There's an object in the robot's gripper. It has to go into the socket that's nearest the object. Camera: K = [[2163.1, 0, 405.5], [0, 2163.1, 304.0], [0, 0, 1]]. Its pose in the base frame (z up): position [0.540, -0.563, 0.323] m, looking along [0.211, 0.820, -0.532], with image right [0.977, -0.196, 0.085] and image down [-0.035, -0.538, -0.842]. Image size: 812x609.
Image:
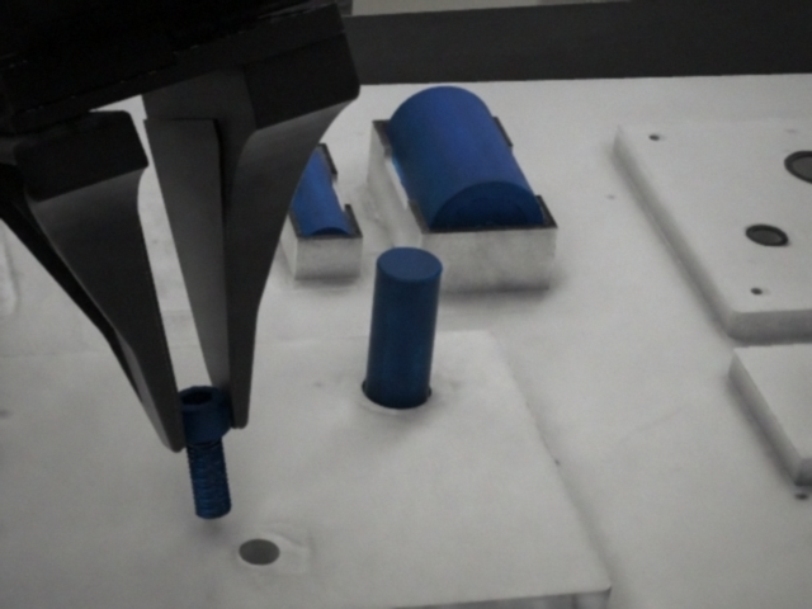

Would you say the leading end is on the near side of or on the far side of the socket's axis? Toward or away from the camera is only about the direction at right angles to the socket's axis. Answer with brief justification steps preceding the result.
Leading end at (213, 511), socket at (259, 551)
Gap along the axis ≈ 4.6 mm
Pushed straight in, it lands at (213, 527)
Its miss has a component of 21.9 px to the far side
Scale that way ≈ 2.83 px/mm
Offset = 21.9 / 2.83 = 7.7 mm
Answer: far side
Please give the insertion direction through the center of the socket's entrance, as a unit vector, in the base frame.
[0.00, 0.00, -1.00]
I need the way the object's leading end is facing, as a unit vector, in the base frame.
[0.14, -0.18, -0.97]
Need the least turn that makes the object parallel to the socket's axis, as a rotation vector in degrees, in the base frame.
[10, 8, 0]
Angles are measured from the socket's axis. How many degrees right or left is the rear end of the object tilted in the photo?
10° left.
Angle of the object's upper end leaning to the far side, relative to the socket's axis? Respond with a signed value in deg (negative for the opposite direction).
9
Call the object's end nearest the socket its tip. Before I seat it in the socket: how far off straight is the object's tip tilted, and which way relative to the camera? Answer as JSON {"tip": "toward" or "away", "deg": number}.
{"tip": "toward", "deg": 9}
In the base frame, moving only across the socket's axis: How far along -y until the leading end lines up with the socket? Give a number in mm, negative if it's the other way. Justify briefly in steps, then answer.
Move right ≈ 10.5 mm, along [0.99, -0.17, 0.00]
Move to the far side ≈ -7.7 mm, along [0.17, 0.99, 0.00]
y: 10.5 × -0.17 + -7.7 × 0.99 = -9.4 mm
Answer: 9.4
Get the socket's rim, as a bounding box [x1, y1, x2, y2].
[239, 539, 279, 564]
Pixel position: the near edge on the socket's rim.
(258, 564)
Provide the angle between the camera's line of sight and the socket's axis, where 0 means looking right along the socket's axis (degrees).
51
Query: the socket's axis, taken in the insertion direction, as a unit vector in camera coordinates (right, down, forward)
[-0.08, 0.84, 0.53]
